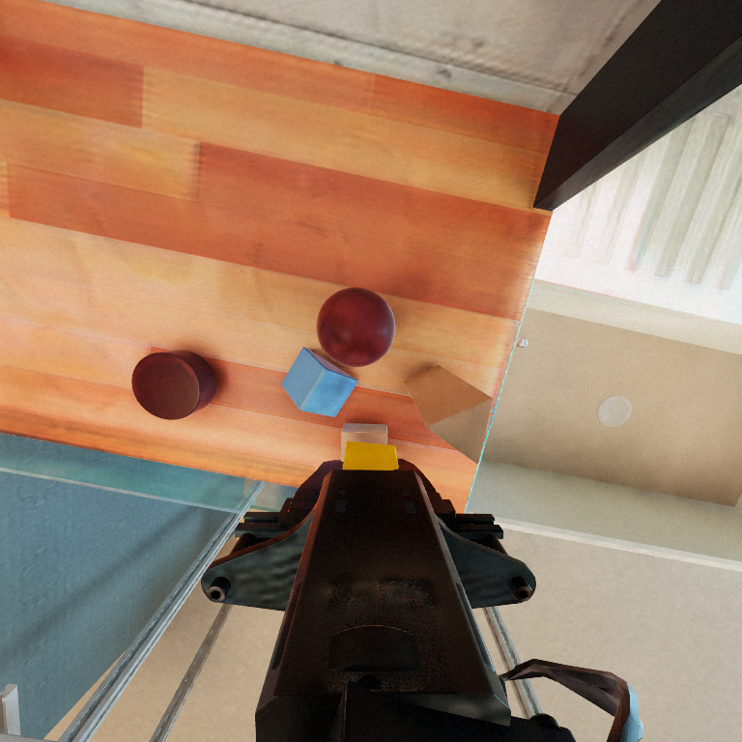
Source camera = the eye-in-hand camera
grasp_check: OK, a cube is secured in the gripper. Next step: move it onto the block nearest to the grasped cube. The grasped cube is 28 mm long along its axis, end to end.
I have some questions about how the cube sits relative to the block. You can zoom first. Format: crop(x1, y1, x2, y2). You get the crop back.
crop(300, 410, 420, 530)
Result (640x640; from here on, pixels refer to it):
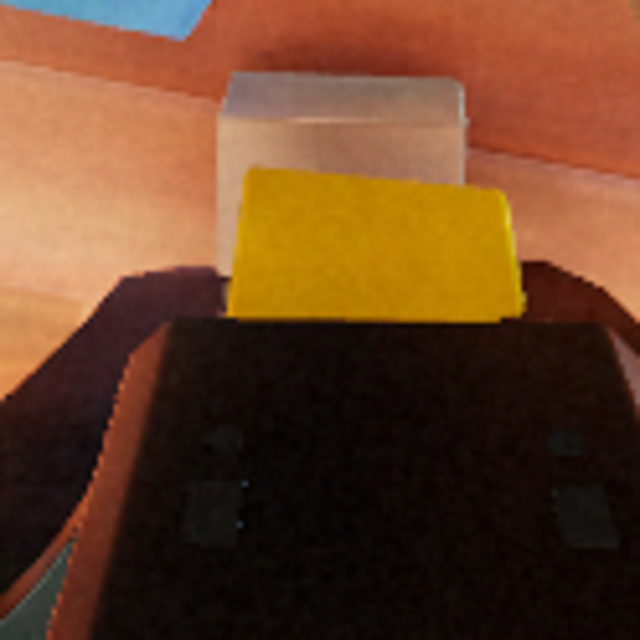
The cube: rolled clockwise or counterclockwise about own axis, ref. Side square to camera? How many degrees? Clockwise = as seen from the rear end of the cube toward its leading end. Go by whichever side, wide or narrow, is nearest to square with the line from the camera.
Clockwise, 7°
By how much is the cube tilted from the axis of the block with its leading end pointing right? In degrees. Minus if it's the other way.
-2
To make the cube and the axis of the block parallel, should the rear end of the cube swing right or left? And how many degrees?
Left, 2°
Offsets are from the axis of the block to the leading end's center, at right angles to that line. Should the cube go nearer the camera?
Yes
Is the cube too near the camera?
No
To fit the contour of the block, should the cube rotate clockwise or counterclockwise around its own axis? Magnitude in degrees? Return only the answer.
Counterclockwise, 5°
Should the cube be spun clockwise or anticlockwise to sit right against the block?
anticlockwise
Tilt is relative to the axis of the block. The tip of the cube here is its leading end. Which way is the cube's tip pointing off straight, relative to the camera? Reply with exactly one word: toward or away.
toward
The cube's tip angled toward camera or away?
toward
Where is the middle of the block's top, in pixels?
(338, 236)
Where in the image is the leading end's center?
(360, 277)
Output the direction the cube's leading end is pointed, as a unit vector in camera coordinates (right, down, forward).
[-0.01, -0.36, 0.93]
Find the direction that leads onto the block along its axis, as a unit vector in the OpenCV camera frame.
[0.01, -0.18, 0.98]
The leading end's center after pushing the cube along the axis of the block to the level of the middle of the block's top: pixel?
(361, 250)
